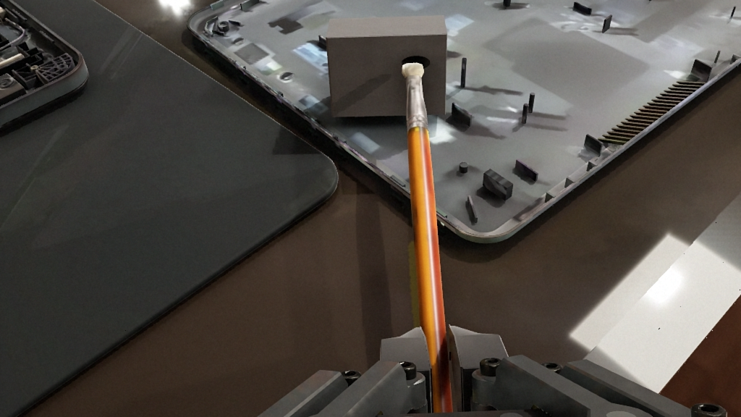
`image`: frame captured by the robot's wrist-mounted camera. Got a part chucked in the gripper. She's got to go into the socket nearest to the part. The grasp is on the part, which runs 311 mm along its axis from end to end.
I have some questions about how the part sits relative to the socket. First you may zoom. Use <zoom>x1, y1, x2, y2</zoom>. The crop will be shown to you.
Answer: <zoom>360, 30, 460, 130</zoom>
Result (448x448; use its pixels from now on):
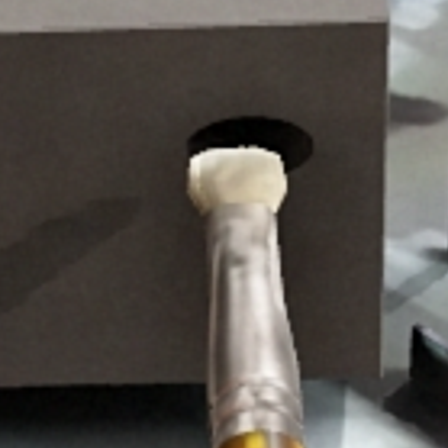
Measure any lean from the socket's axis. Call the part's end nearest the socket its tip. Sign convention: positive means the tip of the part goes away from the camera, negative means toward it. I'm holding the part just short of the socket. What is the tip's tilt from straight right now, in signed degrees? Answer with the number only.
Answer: -18
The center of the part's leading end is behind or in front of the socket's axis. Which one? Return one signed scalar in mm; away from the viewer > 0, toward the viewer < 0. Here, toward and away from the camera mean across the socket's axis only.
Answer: -2
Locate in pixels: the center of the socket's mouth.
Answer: (249, 148)
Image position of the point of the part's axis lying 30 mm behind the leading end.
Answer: (250, 356)
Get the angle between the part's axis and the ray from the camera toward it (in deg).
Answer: 40 degrees
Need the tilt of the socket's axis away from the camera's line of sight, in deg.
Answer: 22 degrees
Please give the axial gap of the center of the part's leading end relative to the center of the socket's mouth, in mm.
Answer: 5 mm
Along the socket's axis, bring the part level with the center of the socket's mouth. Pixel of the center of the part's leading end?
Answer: (233, 132)
